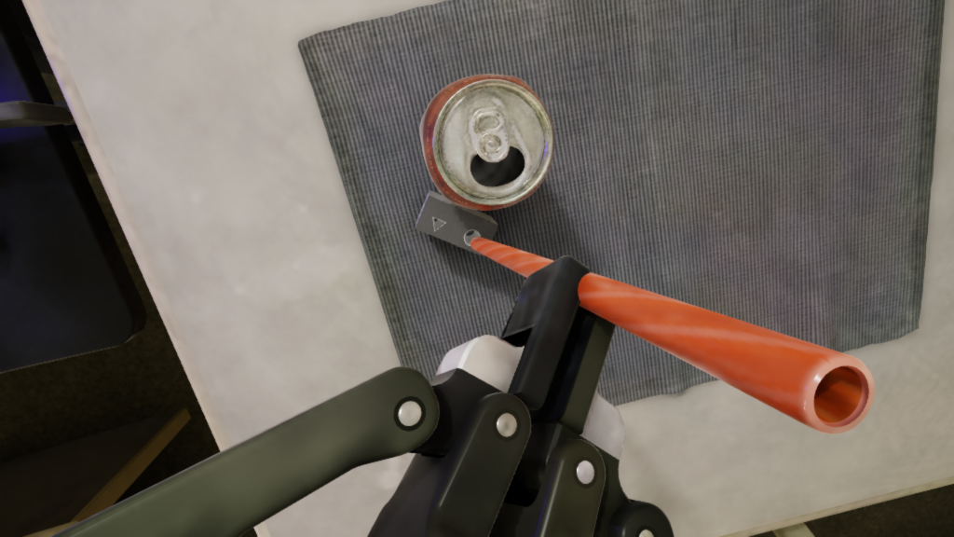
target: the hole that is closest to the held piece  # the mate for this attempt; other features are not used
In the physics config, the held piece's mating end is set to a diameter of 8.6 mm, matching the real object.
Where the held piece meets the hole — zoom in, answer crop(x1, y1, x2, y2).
crop(420, 190, 520, 290)
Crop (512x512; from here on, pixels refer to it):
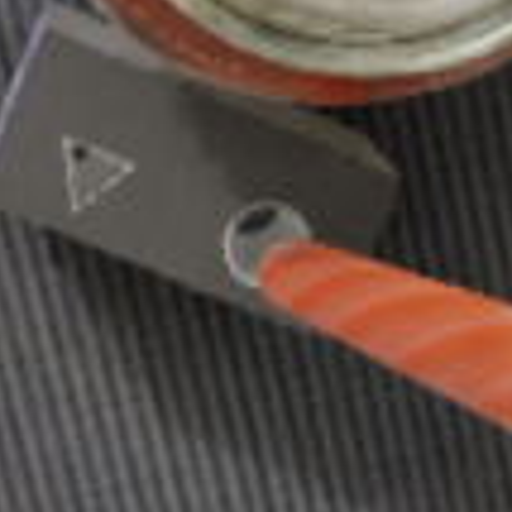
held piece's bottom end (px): [293, 274]
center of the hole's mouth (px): [267, 245]
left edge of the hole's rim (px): [228, 246]
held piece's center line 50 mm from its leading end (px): [379, 309]
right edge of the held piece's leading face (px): [329, 273]
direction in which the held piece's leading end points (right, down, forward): [-0.16, -0.12, 0.98]
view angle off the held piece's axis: 10°
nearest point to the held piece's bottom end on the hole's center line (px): [285, 286]
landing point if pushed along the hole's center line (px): [275, 234]

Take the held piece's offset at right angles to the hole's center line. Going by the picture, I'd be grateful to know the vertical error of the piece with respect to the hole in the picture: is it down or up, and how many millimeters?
Up, 1.5 mm

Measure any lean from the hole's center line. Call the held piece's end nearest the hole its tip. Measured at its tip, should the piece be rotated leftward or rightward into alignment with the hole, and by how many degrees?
Rightward, 4°

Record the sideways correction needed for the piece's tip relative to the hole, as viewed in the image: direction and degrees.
Right, 4°

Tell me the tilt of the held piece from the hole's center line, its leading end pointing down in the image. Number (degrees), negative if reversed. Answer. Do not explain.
+8

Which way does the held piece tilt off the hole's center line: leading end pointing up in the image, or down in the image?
down
